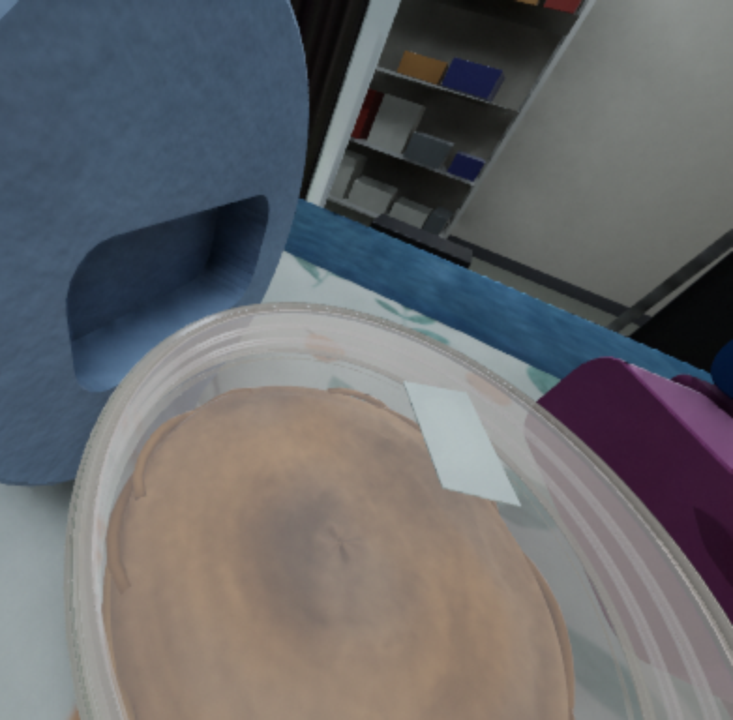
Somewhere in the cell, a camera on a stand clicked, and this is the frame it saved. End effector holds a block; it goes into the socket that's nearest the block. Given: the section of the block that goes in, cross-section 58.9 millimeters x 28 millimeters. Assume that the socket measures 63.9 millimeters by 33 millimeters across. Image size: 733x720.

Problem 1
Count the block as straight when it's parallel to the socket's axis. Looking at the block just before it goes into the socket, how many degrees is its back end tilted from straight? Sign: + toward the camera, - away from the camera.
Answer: -11.3°
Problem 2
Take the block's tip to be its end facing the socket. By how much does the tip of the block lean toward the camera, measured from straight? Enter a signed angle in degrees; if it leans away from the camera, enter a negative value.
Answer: 11.3°
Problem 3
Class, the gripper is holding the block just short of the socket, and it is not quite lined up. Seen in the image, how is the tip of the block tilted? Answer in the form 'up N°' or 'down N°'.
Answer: down 4.9°
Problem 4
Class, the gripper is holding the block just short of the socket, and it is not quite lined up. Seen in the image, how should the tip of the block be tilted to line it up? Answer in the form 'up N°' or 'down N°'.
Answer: up 4.9°
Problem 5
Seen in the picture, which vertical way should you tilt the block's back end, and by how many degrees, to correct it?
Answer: Down, 4.9°
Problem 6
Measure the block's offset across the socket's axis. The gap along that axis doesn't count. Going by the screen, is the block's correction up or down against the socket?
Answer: The correction is down on the screen.
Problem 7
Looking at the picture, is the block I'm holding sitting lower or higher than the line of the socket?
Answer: higher
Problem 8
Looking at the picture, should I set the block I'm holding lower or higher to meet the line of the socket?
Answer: lower
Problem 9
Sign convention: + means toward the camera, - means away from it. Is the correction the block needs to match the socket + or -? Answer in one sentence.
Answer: The correction is +.
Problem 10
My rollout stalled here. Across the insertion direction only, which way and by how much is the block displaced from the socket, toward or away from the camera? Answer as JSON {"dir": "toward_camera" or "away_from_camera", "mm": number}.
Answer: {"dir": "away_from_camera", "mm": 11.5}
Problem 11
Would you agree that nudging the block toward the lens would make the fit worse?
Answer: No
